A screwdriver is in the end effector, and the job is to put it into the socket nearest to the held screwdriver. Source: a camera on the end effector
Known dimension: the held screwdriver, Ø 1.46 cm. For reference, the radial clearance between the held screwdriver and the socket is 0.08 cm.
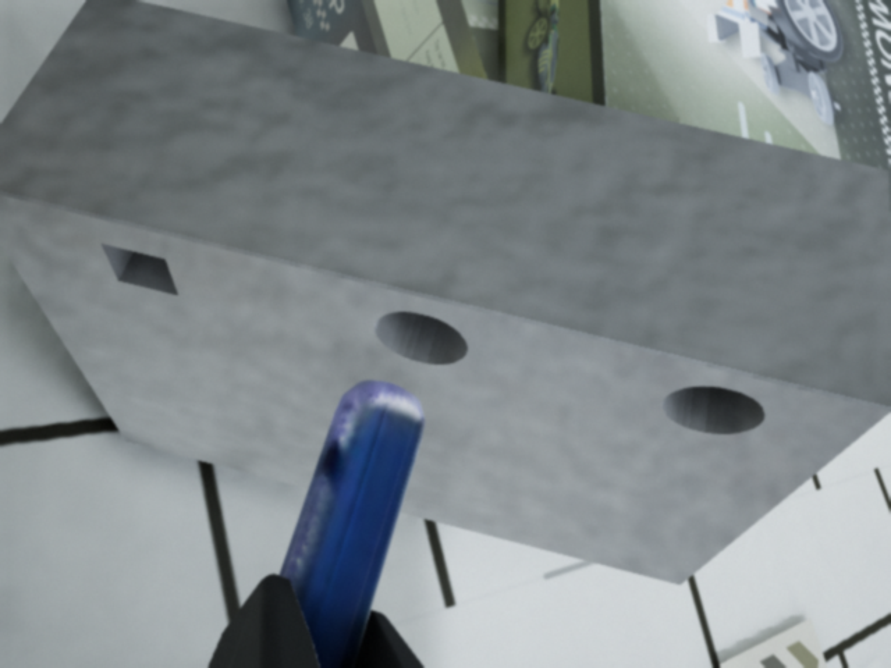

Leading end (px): (390, 389)
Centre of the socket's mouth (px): (420, 339)
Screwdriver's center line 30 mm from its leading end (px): (332, 570)
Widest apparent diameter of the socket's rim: 96 px
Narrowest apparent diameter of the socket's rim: 46 px
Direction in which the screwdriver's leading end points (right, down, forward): [0.26, -0.87, 0.42]
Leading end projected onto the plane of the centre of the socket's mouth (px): (406, 335)
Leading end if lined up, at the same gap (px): (404, 393)
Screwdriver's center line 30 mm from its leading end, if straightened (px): (335, 567)
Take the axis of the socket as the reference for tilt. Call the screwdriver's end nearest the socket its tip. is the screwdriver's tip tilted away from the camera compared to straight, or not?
no
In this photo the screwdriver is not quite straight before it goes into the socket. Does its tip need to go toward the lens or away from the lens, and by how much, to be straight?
Away from the lens, 5°
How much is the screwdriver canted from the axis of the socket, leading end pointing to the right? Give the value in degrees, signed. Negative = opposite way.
1
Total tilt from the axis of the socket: 5°
